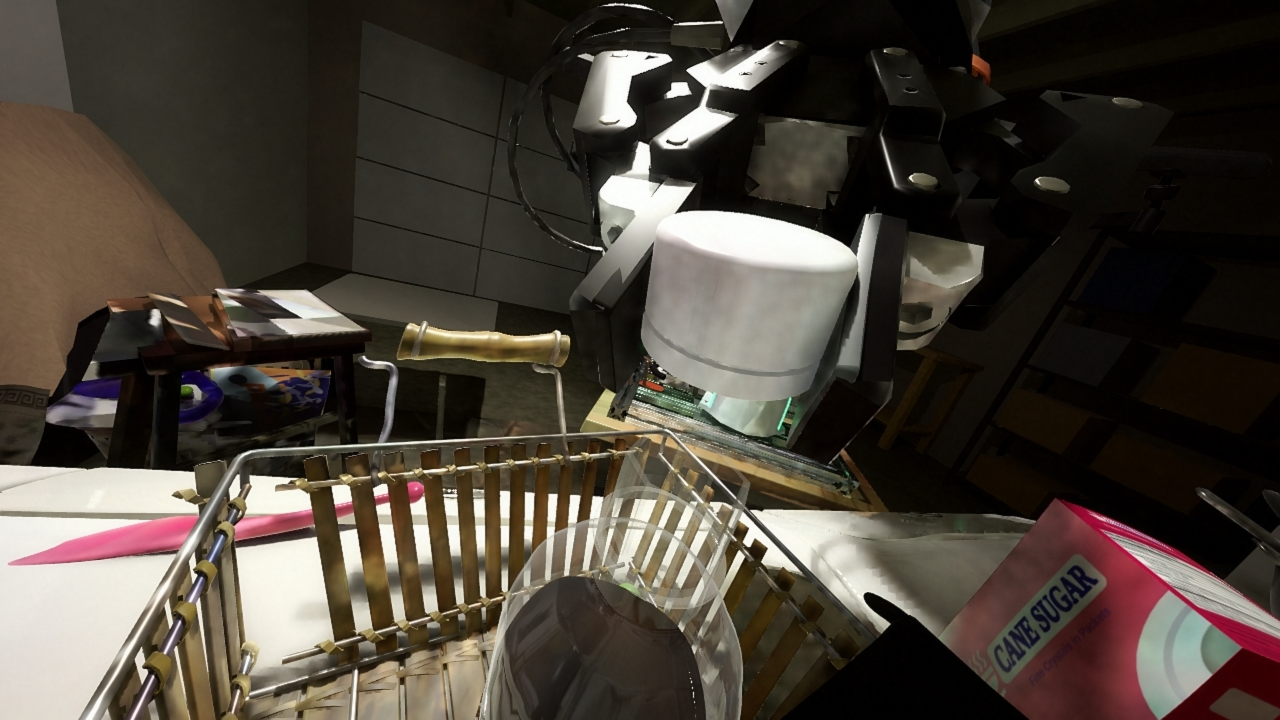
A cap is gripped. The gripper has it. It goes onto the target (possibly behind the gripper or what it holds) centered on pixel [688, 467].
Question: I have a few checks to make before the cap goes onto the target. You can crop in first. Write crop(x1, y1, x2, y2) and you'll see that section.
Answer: crop(490, 200, 950, 660)
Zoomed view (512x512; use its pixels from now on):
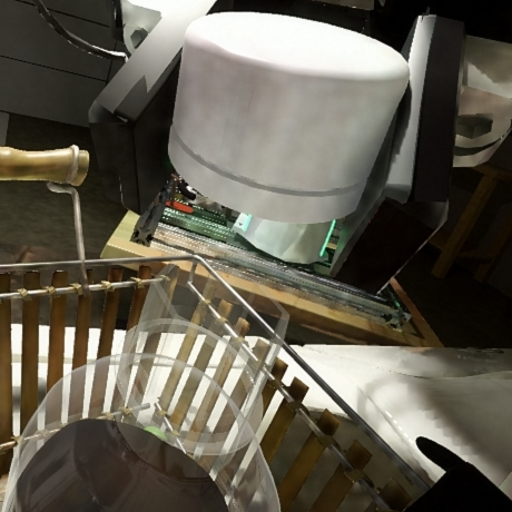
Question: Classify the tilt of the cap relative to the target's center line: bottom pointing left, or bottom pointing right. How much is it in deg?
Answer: 5 deg right
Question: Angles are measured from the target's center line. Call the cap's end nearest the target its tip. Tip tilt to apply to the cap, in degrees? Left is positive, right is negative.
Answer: +5°
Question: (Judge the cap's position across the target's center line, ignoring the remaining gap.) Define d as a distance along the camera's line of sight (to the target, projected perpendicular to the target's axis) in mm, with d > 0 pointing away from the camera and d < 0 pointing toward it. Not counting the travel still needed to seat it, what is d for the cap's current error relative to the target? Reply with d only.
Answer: -2.8
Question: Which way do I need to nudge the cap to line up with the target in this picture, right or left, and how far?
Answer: Right, 1.4 mm
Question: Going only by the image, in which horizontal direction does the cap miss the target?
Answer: Leftward
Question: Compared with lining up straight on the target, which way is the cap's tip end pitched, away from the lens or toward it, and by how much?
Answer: Away from the lens, 17°
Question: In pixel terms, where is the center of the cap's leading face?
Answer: (262, 161)
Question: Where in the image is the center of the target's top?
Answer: (221, 297)
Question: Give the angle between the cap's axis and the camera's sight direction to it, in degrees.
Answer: 62
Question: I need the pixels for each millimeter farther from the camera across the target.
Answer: 2.8
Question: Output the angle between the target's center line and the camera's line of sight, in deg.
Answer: 60
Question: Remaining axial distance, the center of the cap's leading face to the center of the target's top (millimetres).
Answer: 27.2 mm
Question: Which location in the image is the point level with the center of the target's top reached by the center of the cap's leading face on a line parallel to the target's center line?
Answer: (210, 301)
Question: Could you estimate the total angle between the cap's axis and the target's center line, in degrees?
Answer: 17
